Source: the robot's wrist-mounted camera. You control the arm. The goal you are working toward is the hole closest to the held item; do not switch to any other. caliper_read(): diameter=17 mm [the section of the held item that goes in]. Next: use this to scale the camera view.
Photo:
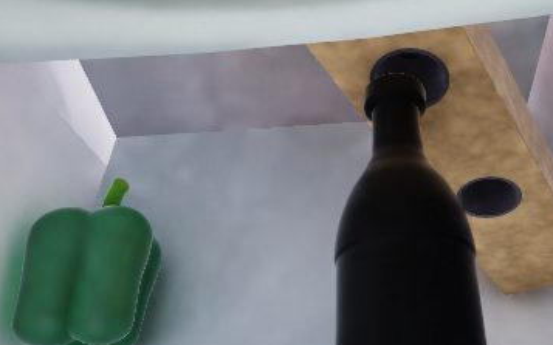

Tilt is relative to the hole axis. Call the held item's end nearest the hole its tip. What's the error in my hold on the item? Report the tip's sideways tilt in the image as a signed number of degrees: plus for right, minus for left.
-5°
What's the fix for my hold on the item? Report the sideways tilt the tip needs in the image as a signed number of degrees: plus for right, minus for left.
5°
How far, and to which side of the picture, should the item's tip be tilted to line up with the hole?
5° to the right
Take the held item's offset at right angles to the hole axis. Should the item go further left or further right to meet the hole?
right
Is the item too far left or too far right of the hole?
left
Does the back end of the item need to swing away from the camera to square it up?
No
